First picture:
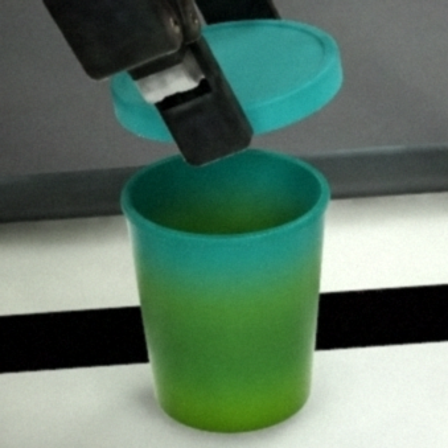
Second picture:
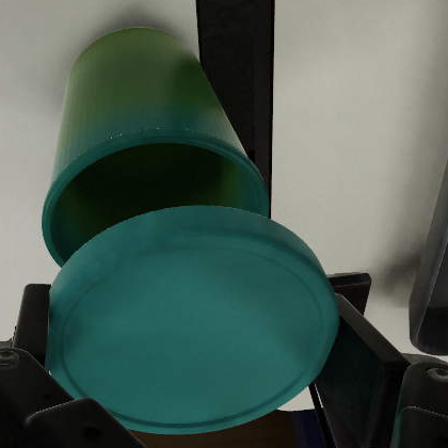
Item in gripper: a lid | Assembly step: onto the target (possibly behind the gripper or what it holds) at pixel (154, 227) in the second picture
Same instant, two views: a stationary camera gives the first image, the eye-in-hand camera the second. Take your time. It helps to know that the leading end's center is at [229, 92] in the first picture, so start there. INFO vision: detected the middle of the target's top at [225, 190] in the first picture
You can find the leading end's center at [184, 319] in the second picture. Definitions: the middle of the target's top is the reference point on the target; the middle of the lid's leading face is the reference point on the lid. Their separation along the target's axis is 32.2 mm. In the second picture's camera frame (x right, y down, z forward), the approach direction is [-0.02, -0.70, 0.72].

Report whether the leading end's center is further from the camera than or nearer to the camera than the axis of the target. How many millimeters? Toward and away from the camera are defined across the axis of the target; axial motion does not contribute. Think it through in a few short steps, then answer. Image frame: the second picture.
The second picture: leading end at [184, 319], target at [154, 227]
The first picture: leading end at [229, 92], target at [225, 190]
Let g be the gap along the axis, d the offset away from the second picture's camera, and s the offset to the right in the second picture
s ≈ 3.9 mm
In the second picture it looks 24.6 mm out along the axis: 0.71 g + 0.71 d - 0.01 s = 24.6
In the first picture it looks 2.3 mm across the axis (right is positive): 1.0 d - 0.07 s = 2.3
Solving: g = 32.1 mm, d = 2.6 mm
Answer: 2.6 mm further
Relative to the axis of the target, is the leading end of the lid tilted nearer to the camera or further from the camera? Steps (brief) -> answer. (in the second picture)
If it were straight, the lid would be seen about 54° from end-on
It's seen about 46° from end-on
Its back end leans 54 - 46 = 8° nearer to the camera, so its leading end points further from the camera
Answer: Further
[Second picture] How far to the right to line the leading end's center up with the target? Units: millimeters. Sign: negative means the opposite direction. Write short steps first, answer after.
Leading end at [184, 319], target at [154, 227]
Gap along the axis ≈ 32.2 mm
Pushed straight on, it lands at [168, 231]
Its miss has a component of 13.4 px to the right
Scale that way ≈ 3.42 px/mm
Offset = 13.4 / 3.42 = 3.9 mm
Answer: -3.9
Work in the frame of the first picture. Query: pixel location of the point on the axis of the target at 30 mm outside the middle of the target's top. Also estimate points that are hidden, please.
[222, 104]
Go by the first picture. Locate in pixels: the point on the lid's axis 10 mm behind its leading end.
[223, 63]
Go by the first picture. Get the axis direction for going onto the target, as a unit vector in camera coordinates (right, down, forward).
[-0.01, 0.89, 0.46]
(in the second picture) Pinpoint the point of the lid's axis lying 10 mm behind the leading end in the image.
[189, 348]
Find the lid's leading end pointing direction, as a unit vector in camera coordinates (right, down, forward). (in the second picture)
[0.00, -0.60, 0.80]
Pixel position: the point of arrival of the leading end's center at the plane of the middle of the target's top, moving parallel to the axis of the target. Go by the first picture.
[232, 184]
